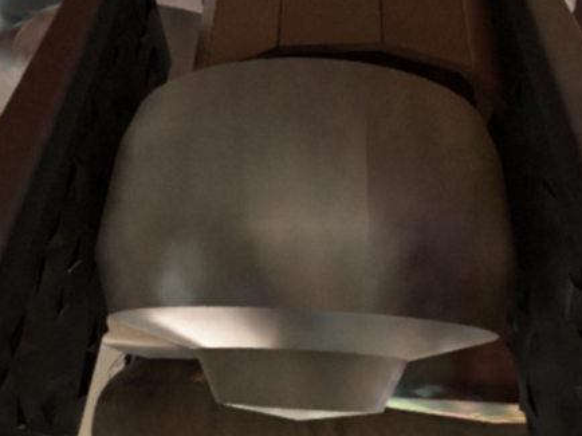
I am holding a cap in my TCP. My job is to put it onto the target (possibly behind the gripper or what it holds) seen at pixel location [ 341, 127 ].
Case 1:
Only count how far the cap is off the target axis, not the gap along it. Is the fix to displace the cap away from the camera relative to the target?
No
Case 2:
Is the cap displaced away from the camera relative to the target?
Yes
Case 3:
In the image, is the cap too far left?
Yes
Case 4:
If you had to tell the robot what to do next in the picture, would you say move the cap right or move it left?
I'd say move it right.
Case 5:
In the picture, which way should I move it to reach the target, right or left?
right
